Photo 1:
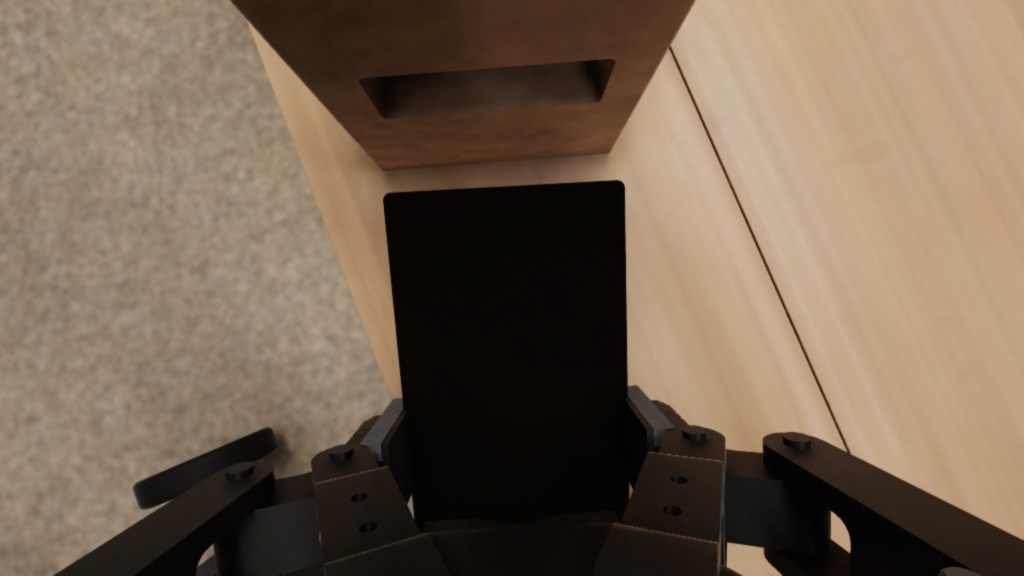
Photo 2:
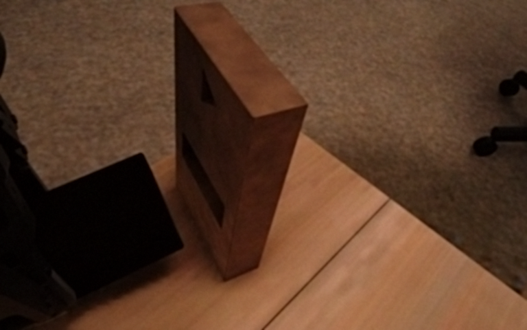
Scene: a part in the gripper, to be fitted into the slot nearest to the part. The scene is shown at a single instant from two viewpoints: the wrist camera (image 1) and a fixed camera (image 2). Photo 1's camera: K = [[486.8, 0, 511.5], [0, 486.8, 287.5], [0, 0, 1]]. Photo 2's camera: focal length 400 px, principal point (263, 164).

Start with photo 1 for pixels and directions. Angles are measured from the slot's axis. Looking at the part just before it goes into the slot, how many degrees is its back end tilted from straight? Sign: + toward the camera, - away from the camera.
-14°
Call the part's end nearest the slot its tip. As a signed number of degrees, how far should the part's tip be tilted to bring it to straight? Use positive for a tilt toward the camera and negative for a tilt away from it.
-14°
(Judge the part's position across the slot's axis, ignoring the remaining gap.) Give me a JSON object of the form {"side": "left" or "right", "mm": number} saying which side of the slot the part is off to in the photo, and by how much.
{"side": "right", "mm": 1.9}
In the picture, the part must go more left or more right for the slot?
More left
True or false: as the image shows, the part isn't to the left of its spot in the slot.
True
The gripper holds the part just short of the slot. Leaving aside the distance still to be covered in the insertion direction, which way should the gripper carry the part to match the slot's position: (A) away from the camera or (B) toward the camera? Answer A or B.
B
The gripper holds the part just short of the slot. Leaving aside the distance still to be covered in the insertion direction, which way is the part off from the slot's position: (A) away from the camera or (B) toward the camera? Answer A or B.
A
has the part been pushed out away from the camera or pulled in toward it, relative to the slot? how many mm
pushed out away from the camera, 4.7 mm
